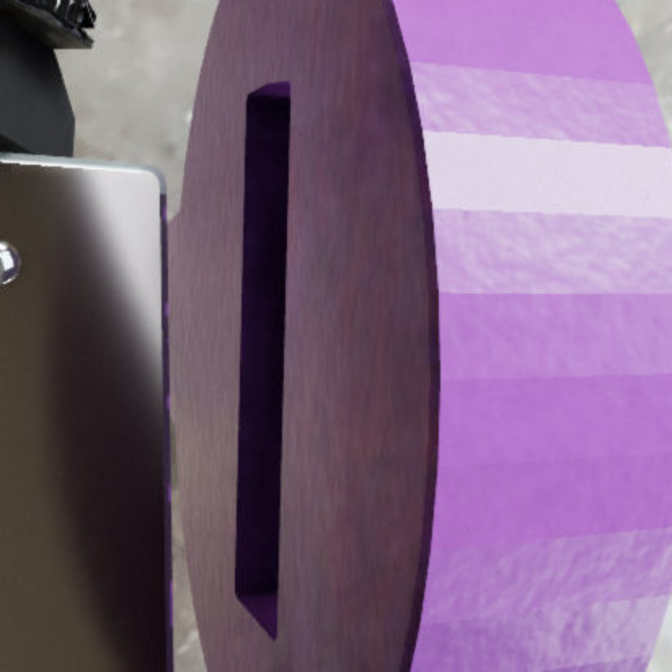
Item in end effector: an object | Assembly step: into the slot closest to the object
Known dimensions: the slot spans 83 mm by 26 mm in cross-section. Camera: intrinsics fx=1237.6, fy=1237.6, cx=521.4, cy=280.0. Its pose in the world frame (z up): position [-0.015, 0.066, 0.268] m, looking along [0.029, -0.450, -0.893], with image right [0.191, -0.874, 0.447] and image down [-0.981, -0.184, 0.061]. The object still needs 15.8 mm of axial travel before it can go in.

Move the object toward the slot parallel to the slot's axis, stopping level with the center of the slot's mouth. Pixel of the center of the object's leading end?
[257, 431]

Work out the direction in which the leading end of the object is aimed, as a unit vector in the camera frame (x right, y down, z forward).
[0.78, 0.02, 0.63]

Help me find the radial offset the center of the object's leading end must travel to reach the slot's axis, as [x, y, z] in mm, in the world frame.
[12.1, 2.1, 0.9]

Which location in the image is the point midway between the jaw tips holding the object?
[84, 436]

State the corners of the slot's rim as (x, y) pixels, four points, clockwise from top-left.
[246, 91], [291, 76], [276, 644], [234, 595]

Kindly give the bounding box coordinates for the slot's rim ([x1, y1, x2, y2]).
[234, 76, 291, 644]

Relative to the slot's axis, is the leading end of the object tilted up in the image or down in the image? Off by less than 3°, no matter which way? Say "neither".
neither

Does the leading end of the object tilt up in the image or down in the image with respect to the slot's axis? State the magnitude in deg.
Up, 1°

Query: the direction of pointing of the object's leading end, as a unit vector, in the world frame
[0.15, -0.97, -0.21]

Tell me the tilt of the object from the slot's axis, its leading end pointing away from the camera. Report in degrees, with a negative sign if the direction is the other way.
12

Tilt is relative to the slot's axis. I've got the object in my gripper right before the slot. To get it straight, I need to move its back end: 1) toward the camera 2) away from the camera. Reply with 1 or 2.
2

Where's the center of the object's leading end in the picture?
[152, 436]

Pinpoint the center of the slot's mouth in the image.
[260, 353]

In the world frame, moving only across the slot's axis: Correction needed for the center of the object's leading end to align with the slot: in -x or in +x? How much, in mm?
+x, 12.1 mm

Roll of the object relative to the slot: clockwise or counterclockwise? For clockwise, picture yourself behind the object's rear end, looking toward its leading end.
Counterclockwise

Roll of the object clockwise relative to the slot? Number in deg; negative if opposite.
-8

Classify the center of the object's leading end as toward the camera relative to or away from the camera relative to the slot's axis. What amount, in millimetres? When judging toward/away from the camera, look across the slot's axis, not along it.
Away, 2.7 mm

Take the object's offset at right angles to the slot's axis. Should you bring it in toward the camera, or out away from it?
In toward the camera

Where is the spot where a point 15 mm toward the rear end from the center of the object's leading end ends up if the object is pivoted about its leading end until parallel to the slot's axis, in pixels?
[46, 440]
